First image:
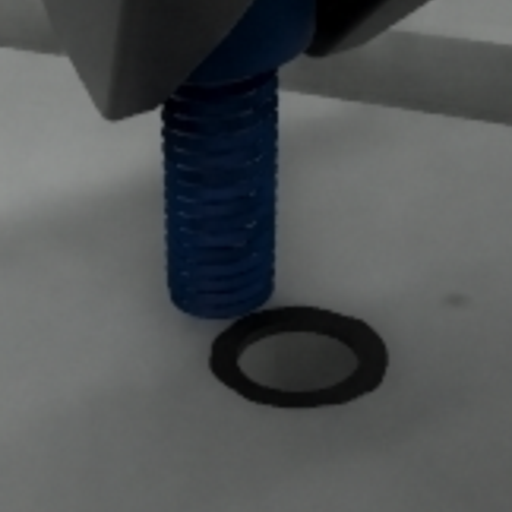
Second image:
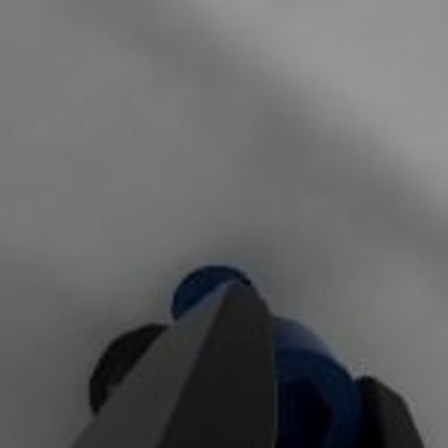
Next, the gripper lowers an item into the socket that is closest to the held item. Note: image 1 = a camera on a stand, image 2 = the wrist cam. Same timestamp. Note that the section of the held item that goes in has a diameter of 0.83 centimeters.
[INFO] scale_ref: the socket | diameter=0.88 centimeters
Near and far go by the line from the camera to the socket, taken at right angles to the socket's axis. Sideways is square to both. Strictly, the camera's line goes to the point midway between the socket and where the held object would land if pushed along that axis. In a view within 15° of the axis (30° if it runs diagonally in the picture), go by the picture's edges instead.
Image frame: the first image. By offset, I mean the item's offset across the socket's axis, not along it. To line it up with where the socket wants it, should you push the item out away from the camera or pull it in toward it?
Pull in
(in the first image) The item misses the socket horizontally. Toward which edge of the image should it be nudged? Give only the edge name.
right
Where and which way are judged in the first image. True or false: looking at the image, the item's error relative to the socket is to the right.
False
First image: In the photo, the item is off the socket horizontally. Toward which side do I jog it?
The right side
